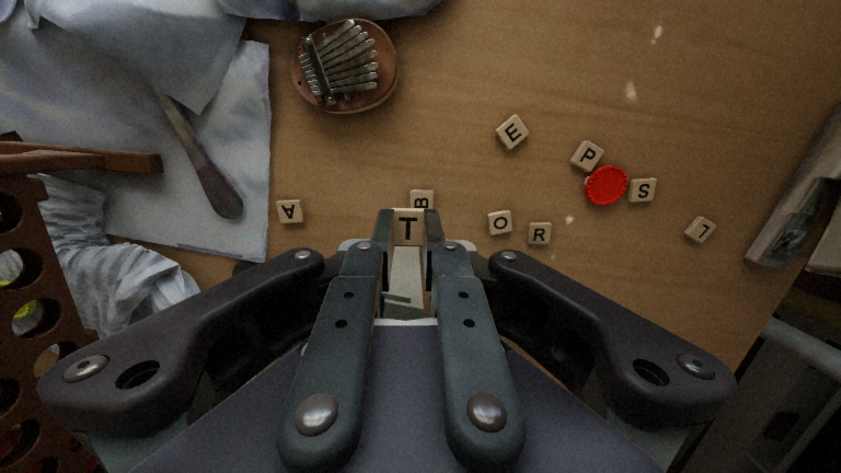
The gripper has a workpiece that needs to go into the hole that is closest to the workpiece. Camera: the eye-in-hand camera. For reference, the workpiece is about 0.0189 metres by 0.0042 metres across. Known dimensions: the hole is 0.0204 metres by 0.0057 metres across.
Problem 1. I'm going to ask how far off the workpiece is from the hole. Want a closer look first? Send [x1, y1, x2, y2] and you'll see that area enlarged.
[330, 190, 510, 370]
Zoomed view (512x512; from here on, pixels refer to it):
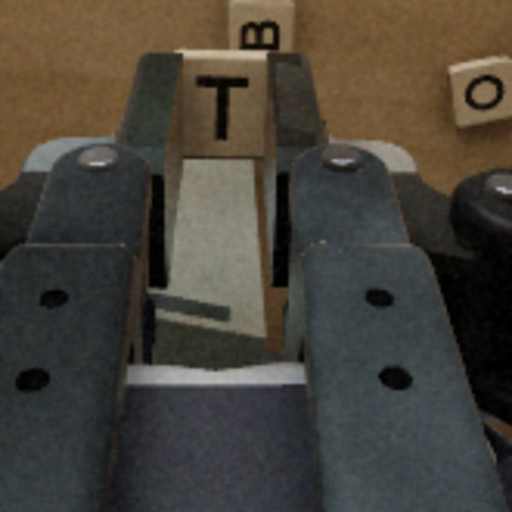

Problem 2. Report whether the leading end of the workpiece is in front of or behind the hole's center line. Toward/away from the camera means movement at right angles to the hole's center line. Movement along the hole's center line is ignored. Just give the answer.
In front

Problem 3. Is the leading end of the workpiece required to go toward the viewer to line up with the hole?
No

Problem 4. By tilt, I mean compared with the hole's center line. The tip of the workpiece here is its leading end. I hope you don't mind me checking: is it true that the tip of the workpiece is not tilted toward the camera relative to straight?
No

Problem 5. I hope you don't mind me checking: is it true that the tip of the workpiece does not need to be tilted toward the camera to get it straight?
Yes

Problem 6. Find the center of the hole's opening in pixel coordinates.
(181, 305)

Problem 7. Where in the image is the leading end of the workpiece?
(222, 157)

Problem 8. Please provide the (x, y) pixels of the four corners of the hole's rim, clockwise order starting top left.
(132, 288), (231, 307), (231, 323), (129, 304)

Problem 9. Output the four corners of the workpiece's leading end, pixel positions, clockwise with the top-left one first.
(171, 153), (274, 155), (275, 162), (169, 160)

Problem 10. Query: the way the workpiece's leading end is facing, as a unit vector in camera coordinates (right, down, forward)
[-0.03, 0.96, 0.27]

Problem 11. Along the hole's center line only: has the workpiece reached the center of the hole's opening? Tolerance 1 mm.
No

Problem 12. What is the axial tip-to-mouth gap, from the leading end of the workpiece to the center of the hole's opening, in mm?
35 mm

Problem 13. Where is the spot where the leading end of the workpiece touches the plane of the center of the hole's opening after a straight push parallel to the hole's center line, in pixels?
(182, 324)
